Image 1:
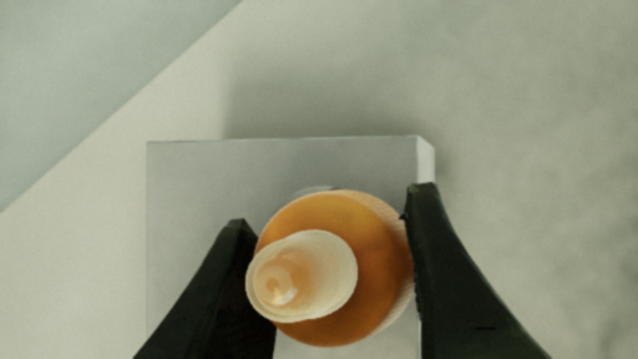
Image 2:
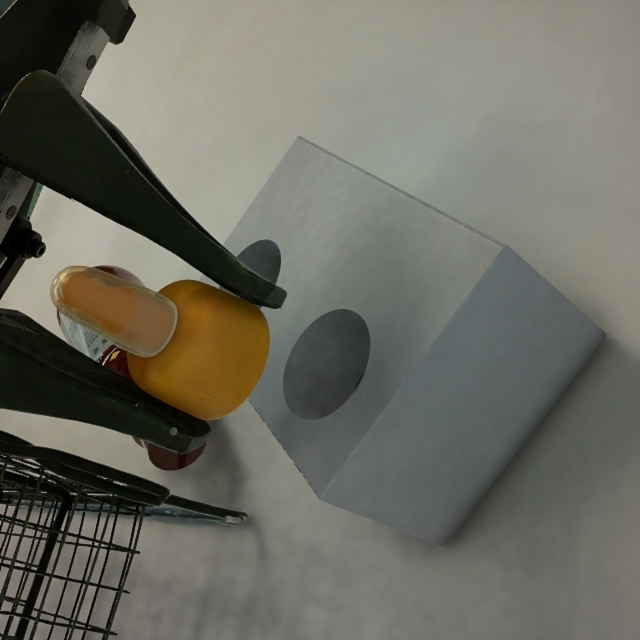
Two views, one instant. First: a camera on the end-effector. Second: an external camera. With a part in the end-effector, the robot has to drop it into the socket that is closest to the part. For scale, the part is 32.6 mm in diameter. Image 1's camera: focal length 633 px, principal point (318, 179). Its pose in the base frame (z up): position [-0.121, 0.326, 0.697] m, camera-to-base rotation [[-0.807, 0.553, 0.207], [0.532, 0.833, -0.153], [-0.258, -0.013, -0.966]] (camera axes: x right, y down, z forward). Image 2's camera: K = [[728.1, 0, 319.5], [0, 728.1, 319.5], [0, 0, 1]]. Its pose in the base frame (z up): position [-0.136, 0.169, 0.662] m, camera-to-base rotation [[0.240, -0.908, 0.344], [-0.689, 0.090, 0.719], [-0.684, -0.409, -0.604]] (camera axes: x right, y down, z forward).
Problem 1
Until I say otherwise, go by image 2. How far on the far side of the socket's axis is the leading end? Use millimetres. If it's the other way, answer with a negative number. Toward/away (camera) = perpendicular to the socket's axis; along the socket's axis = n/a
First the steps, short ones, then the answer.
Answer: Image 2: leading end at (225, 360), socket at (324, 362)
Image 1: leading end at (344, 263), socket at (321, 248)
Let g be the gap along the axis, d the offset away from image 2's camera, and s the offset downward in image 2
s ≈ 11.8 mm
In image 2 it looks 23.0 mm out along the axis: 0.78 g + 0.63 d - 0.02 s = 23.0
In image 1 it looks 4.9 mm across the axis (down is positive): 0.99 d + 0.12 s = 4.9
Solving: g = 26.9 mm, d = 3.5 mm
Answer: +3.5

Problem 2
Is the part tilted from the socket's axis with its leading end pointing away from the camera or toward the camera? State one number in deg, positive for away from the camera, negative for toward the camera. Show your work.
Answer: If it were straight, the part would be seen about 58° from end-on
It's seen about 53° from end-on
Its rear end leans 58 - 53 = 5° toward the camera, so its leading end points away from the camera
Answer: +5
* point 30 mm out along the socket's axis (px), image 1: (287, 260)
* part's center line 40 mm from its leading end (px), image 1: (286, 270)
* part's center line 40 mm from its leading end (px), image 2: (96, 299)
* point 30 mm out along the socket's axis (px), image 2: (244, 319)
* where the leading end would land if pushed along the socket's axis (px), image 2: (298, 396)
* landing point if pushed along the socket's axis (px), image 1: (366, 251)

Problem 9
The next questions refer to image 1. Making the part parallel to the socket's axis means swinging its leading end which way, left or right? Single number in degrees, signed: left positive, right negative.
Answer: +1

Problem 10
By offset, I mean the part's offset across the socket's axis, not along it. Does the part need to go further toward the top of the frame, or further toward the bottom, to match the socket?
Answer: Further toward the top

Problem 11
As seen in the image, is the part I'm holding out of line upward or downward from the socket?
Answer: downward

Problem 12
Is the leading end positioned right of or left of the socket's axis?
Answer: right
